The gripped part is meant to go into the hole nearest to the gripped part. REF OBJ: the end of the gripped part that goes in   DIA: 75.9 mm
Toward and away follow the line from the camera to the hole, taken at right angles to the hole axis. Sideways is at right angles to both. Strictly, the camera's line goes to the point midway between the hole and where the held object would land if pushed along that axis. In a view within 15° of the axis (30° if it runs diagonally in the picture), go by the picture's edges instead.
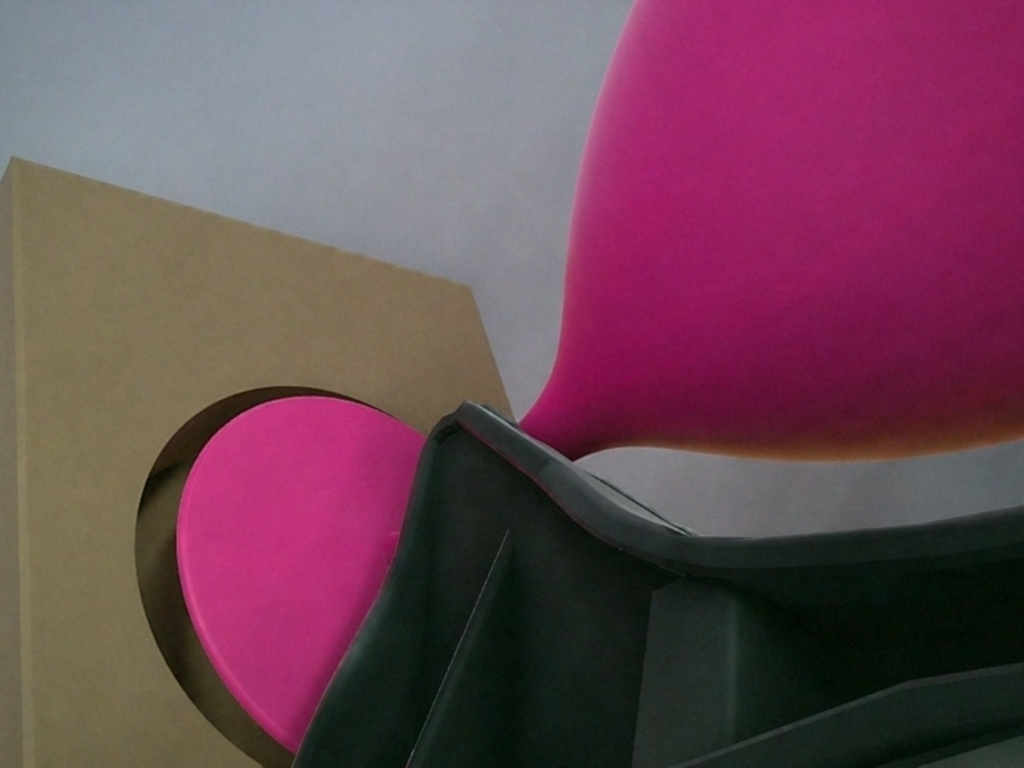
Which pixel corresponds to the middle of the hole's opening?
(355,569)
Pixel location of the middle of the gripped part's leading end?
(377,577)
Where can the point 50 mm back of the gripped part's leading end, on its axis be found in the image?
(564,424)
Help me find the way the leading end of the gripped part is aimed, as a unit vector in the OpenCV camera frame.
[-0.64, 0.57, 0.52]
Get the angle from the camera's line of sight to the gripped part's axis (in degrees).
45°
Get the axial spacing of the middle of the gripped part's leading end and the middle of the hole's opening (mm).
4 mm
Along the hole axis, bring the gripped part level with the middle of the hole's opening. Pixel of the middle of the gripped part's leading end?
(364,588)
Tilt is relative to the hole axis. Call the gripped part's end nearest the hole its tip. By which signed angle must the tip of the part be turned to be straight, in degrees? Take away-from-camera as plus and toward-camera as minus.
+3°
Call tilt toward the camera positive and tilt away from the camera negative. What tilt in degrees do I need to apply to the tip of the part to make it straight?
-3°
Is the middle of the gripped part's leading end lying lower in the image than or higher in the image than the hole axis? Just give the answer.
lower
